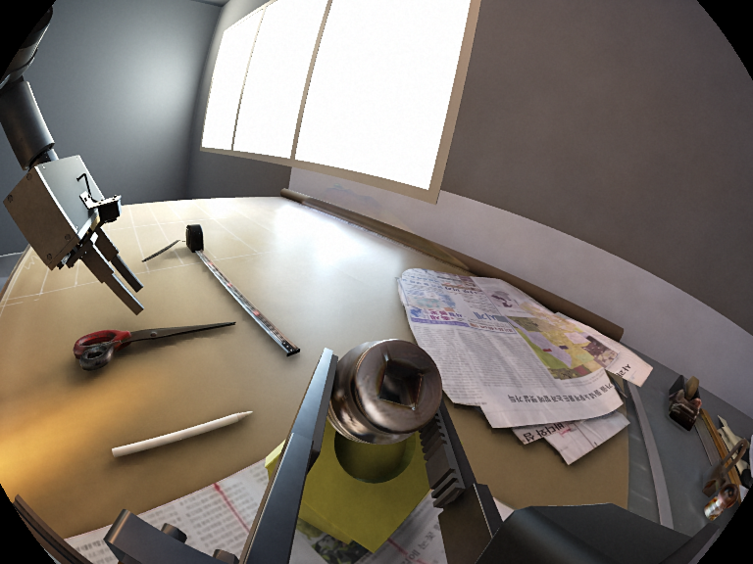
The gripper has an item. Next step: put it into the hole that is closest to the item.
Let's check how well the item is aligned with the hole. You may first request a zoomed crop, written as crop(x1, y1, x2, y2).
crop(190, 250, 500, 560)
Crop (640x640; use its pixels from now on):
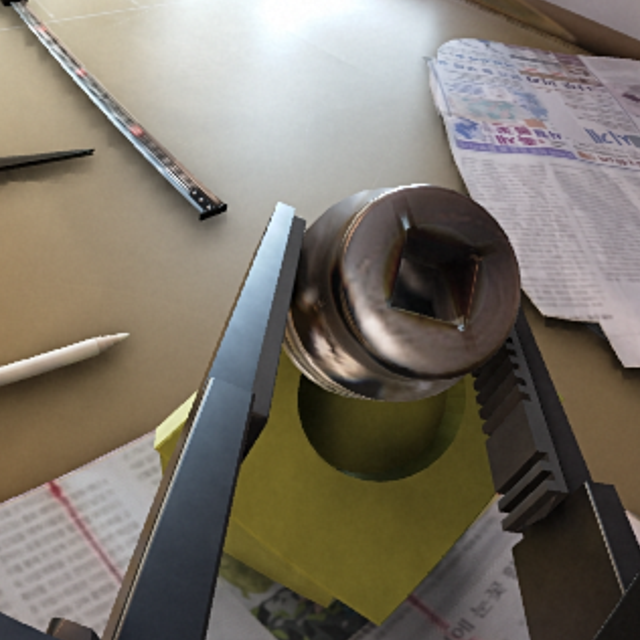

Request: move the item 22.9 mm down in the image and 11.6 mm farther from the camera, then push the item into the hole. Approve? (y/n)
No. Swing the item's back end 2.3° down in the image, pivoting on its leading end. Then make that move, and push it straight in.
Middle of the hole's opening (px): (385, 398)
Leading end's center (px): (366, 304)
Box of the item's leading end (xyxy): [271, 214, 452, 398]
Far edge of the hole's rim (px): (466, 394)
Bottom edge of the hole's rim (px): (385, 481)
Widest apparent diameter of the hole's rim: 171 px
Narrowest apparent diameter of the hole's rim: 166 px
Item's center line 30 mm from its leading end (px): (418, 286)
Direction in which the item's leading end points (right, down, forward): [-0.34, 0.46, 0.82]
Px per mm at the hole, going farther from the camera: 3.7
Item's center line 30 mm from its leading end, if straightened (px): (417, 292)
